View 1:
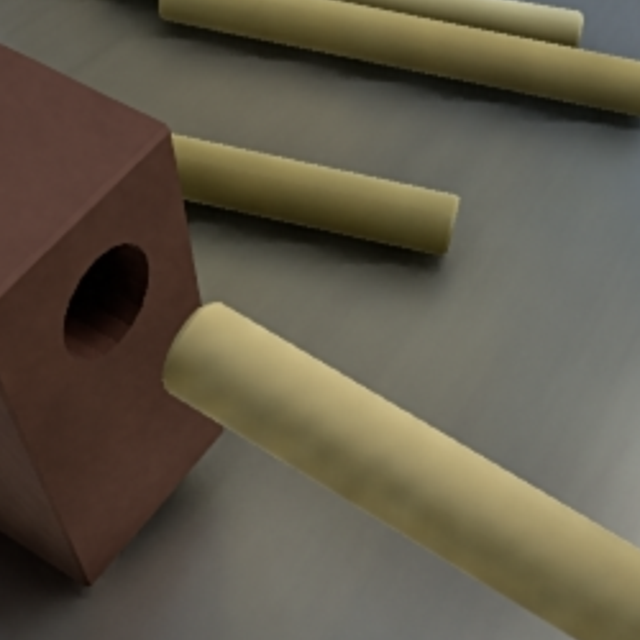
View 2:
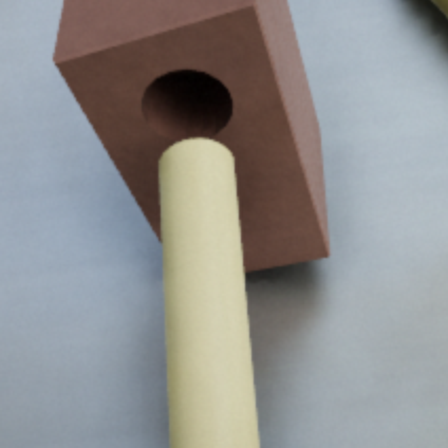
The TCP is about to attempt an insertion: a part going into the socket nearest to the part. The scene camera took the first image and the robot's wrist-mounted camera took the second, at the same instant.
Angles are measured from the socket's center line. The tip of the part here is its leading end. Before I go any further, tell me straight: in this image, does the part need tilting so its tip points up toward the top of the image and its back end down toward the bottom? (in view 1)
No

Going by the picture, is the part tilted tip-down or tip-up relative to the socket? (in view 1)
tip-up

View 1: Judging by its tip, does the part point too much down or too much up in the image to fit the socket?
up

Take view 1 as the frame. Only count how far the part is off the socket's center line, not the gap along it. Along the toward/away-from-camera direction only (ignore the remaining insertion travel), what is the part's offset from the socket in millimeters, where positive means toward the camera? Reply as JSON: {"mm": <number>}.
{"mm": -1.5}

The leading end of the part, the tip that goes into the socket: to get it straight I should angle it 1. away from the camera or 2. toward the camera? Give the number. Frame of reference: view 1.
1
